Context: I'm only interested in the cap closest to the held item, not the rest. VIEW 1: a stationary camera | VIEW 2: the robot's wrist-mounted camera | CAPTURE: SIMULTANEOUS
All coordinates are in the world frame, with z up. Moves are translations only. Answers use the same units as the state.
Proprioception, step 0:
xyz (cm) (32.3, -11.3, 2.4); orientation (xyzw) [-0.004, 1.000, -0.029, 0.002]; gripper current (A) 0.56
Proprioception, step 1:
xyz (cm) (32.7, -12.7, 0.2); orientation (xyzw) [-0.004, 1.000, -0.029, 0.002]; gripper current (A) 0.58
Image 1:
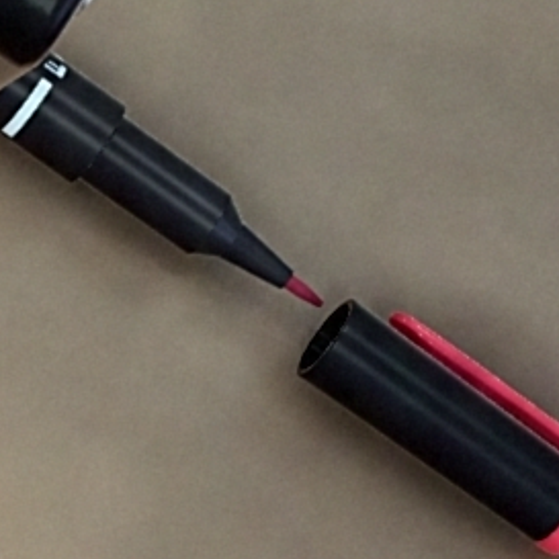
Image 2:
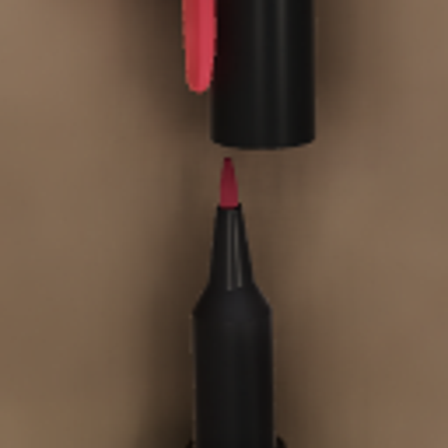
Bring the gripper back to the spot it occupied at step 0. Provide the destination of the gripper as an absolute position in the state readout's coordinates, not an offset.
(32.3, -11.3, 2.4)
